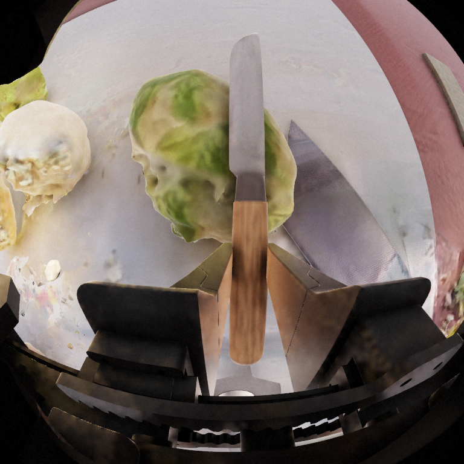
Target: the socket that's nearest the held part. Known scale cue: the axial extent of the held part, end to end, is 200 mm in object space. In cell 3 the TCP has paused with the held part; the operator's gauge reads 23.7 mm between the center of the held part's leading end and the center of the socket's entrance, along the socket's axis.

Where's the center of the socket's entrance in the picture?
(235, 398)

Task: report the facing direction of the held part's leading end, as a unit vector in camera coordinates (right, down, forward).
[0.00, 0.99, 0.15]

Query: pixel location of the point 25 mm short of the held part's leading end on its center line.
(247, 328)

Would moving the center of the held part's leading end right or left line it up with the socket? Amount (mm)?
8.9 mm left

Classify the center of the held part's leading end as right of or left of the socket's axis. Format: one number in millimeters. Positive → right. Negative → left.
8.9

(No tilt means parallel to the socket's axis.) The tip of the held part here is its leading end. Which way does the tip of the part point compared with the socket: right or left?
Left

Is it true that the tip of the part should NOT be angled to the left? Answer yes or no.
yes

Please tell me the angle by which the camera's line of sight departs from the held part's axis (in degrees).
47

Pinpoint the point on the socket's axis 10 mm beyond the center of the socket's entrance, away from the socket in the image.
(233, 386)

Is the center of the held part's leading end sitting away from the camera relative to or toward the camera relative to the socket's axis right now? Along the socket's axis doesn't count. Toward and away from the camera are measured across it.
Away

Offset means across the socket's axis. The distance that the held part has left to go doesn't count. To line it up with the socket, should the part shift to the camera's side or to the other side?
the camera's side

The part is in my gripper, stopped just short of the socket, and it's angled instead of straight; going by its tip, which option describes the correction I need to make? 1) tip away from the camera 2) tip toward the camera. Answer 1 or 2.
2

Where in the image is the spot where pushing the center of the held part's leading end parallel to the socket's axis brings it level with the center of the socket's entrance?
(248, 388)

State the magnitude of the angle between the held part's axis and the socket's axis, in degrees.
15

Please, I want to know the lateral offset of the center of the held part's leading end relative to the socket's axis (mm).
13.5
